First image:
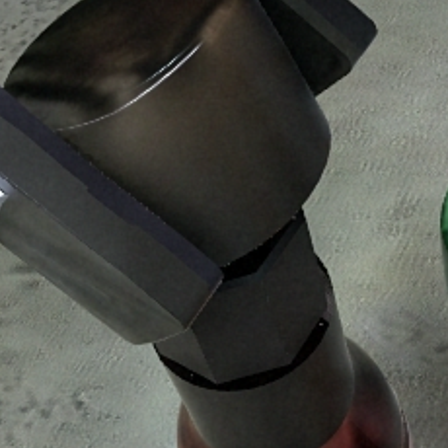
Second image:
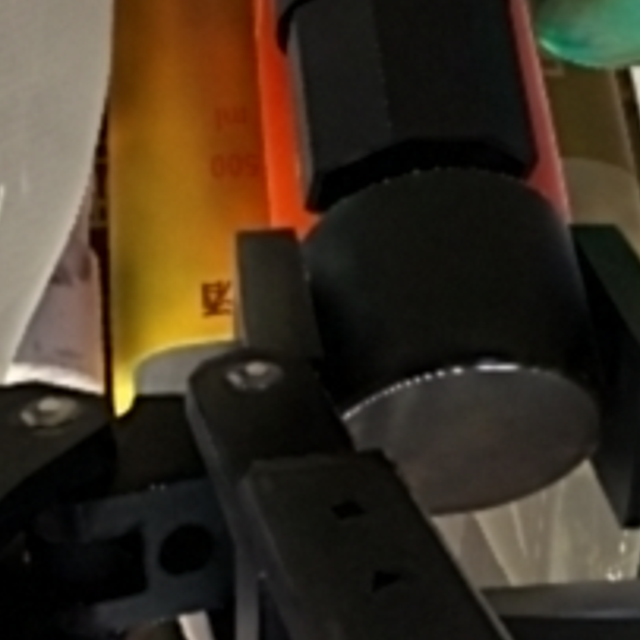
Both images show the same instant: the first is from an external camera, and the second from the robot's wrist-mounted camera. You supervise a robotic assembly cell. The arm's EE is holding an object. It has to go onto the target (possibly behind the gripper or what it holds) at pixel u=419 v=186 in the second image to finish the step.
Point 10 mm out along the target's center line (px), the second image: [430, 264]
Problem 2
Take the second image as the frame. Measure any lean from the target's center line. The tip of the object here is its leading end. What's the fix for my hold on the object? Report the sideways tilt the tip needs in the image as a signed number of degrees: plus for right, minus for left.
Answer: 2°
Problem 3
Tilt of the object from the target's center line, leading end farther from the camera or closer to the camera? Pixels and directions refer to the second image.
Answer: Farther
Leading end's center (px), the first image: [215, 180]
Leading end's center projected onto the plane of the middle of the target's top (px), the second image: [420, 198]
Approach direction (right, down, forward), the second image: [-0.08, -0.94, 0.33]
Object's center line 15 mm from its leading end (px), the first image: [157, 97]
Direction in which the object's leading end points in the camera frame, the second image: [-0.06, -0.79, 0.61]
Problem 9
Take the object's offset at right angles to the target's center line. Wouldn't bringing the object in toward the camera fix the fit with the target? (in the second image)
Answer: Yes
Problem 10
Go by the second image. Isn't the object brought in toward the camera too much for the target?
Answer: No
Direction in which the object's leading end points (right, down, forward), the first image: [0.46, 0.71, 0.53]
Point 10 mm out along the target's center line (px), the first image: [187, 169]
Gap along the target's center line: 9 mm
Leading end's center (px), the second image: [430, 264]
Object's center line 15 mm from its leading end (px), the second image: [449, 368]
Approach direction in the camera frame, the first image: [0.20, 0.68, 0.71]
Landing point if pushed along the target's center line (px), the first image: [229, 220]
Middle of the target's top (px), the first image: [205, 216]
